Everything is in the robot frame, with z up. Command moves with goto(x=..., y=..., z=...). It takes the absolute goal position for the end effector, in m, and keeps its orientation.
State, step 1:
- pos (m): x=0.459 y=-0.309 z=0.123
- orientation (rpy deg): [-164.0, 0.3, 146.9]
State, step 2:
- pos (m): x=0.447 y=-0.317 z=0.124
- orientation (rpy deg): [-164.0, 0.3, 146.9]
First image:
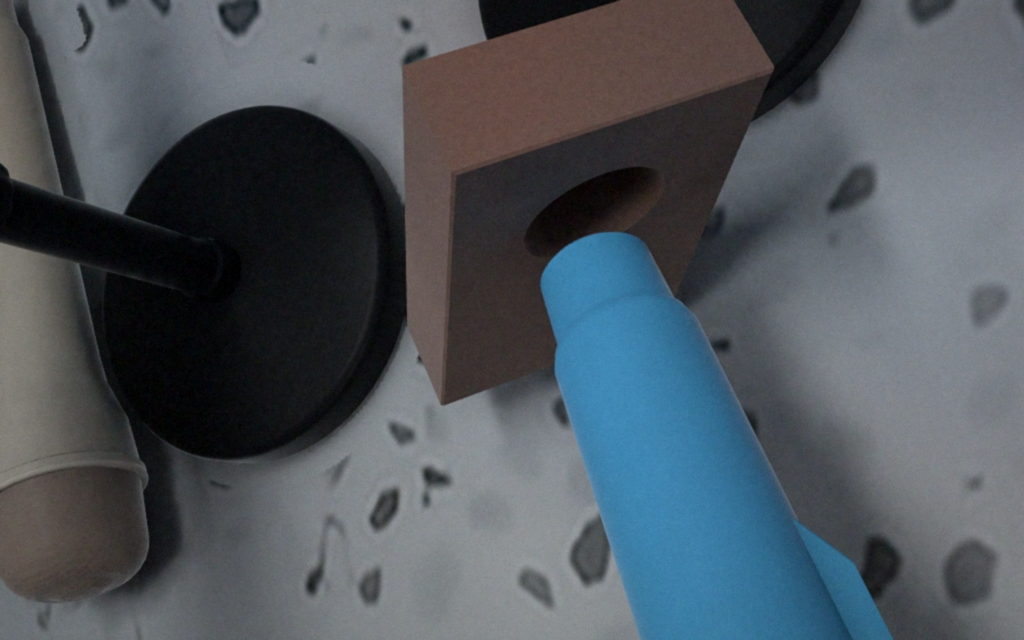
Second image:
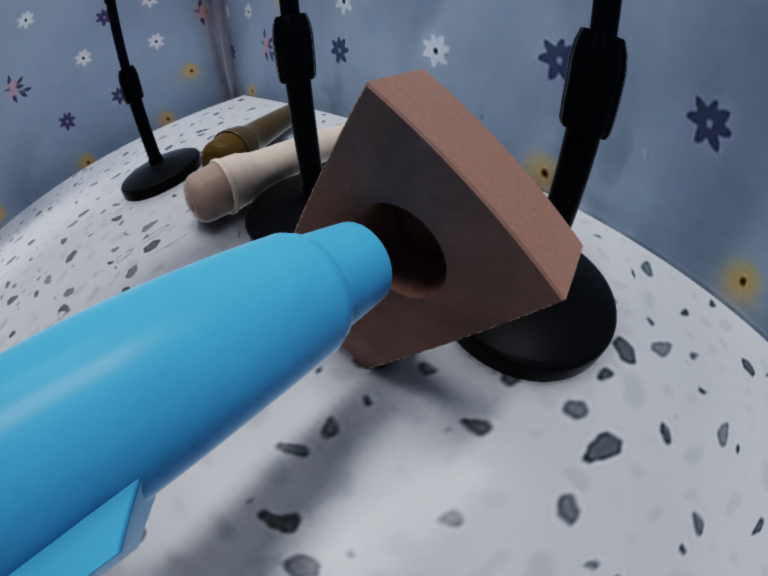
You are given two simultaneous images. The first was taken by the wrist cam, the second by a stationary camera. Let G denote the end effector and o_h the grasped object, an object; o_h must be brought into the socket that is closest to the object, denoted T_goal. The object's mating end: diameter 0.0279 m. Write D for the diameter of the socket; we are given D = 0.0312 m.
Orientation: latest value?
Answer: [-164.0, 0.3, 146.9]
